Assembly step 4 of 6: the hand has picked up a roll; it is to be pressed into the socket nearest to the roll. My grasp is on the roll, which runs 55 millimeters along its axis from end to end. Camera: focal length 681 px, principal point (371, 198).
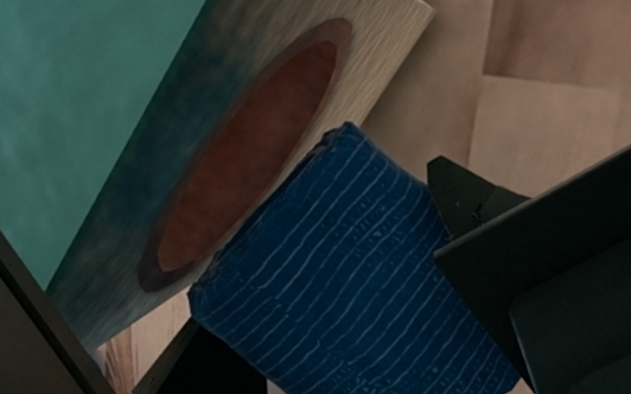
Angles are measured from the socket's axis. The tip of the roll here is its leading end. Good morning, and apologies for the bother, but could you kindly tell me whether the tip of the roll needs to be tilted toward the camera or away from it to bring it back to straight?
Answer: Away
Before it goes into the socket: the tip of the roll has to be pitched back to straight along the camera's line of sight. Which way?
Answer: Away from the lens
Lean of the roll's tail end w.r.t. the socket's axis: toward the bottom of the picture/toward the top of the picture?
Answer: Down
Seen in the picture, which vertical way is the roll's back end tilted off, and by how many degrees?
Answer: Down, 6°
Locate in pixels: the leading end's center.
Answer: (261, 203)
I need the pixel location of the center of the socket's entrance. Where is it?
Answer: (253, 158)
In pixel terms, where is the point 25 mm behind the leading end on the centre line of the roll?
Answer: (354, 286)
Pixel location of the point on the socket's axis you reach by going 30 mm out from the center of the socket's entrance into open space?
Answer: (376, 249)
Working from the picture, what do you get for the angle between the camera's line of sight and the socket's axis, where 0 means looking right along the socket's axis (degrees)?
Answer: 77 deg
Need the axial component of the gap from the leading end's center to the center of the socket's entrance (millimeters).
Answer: 6.5 mm
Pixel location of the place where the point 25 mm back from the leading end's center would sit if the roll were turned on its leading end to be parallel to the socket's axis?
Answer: (364, 279)
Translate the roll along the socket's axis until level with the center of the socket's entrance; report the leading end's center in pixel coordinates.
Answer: (235, 183)
